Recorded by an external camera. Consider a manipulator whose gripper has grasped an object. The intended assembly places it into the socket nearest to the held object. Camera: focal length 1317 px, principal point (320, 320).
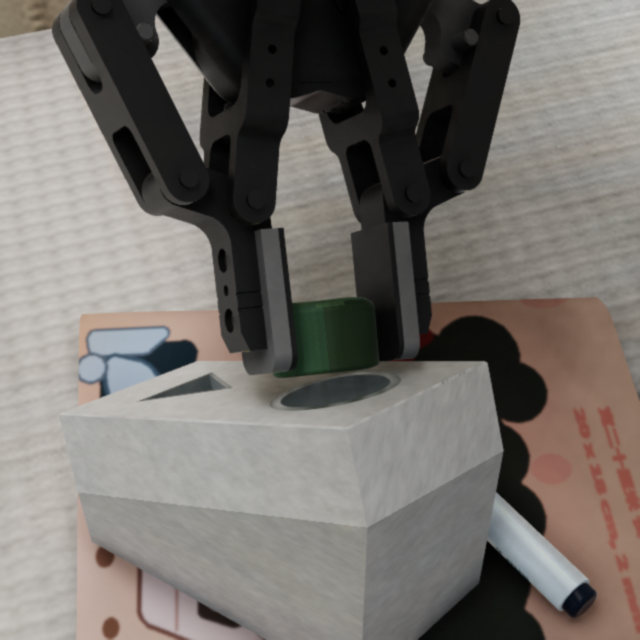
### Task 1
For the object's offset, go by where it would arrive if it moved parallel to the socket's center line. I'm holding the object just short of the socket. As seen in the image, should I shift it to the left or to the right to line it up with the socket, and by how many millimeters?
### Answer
To the right, 1.3 mm

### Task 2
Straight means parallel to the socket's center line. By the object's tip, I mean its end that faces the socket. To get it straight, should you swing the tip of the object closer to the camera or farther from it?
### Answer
farther

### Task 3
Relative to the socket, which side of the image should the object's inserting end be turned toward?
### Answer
Right

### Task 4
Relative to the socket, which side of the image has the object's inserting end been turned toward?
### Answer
Left

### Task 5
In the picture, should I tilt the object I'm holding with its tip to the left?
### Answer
No
